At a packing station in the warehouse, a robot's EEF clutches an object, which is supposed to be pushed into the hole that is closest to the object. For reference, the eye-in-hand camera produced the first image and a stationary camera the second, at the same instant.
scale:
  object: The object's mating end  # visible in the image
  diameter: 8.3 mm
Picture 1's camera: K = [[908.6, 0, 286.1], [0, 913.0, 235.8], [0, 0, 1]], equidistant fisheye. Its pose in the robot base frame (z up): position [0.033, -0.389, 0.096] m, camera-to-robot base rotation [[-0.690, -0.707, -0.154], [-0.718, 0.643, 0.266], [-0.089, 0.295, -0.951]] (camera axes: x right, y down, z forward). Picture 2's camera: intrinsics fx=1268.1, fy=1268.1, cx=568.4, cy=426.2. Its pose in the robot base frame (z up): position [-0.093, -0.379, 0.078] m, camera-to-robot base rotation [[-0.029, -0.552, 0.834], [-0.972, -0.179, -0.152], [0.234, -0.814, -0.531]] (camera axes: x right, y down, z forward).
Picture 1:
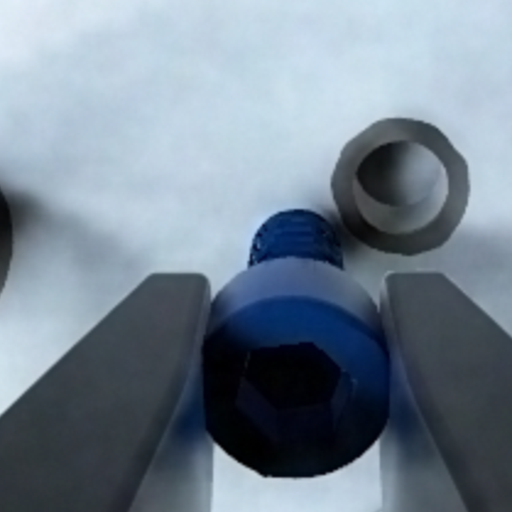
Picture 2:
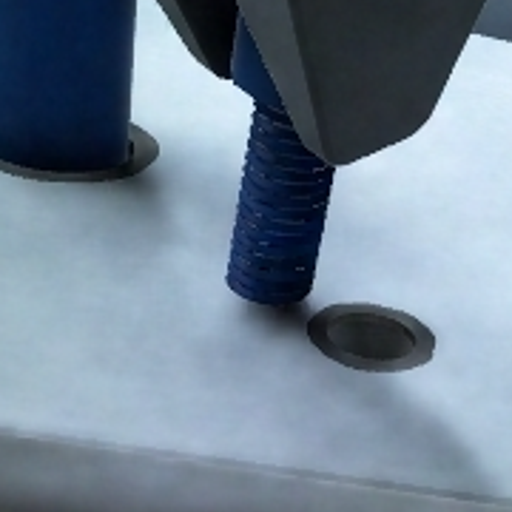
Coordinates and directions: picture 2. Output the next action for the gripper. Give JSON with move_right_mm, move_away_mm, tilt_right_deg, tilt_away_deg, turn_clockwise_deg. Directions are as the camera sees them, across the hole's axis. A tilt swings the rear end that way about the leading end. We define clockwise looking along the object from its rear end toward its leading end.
{"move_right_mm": 10.5, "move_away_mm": -3.2, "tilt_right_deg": -3, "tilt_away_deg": 3, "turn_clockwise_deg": 0}
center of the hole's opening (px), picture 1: (401, 188)
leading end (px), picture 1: (296, 250)
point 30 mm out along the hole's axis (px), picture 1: (416, 310)
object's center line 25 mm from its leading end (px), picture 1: (295, 370)
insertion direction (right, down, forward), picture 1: [0.09, -0.29, 0.95]
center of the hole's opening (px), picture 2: (372, 335)
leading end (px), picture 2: (269, 283)
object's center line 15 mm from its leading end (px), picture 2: (294, 144)
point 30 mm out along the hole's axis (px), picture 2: (425, 36)
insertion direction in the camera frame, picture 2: [-0.23, 0.81, 0.53]
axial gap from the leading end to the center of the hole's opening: 2.2 mm
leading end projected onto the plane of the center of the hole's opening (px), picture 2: (266, 302)
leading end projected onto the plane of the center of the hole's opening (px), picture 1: (298, 243)

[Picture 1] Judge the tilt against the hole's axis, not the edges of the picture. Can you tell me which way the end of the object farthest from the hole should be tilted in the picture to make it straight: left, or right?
Left

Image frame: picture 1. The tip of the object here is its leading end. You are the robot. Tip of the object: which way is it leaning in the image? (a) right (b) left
b
